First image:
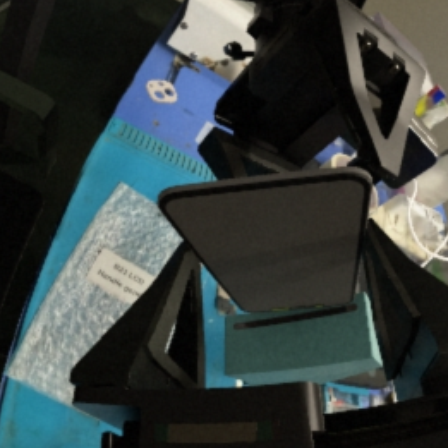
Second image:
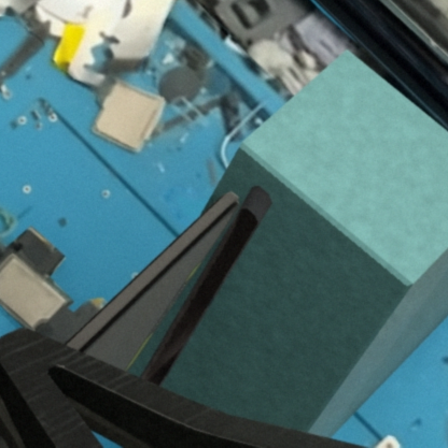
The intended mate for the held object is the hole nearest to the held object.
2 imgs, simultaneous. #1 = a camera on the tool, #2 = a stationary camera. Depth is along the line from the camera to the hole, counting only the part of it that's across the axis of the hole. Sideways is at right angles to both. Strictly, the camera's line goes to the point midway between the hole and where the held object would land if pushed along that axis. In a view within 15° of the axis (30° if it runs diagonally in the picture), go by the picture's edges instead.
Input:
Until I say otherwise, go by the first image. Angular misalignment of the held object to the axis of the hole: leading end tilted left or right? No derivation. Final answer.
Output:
Left
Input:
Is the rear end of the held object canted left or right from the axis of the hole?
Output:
Right
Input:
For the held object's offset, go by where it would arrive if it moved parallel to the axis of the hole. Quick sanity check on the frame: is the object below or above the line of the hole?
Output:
Above
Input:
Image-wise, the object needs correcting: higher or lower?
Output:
Lower
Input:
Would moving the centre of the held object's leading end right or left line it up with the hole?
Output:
Left
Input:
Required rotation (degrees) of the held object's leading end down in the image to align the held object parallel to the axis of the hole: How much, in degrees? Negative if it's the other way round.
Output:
3
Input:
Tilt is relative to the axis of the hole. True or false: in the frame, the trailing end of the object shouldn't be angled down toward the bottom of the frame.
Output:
True
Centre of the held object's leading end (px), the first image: (297, 307)
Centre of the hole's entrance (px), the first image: (292, 318)
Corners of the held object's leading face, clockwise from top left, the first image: (250, 308), (346, 300), (346, 305), (250, 313)
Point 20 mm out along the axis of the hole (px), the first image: (280, 309)
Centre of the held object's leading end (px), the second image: (165, 302)
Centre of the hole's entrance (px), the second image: (191, 313)
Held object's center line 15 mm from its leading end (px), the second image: (134, 333)
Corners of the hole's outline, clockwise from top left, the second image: (243, 205), (259, 219), (144, 410), (129, 397)
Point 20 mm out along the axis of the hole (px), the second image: (135, 366)
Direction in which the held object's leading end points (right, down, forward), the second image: [0.40, -0.38, 0.83]
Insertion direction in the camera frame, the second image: [0.56, -0.50, 0.66]
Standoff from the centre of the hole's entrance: 8 mm
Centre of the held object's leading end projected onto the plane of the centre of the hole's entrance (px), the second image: (187, 282)
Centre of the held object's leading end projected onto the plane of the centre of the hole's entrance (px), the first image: (301, 310)
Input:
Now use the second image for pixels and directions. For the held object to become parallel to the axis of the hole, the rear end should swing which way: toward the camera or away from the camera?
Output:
Away
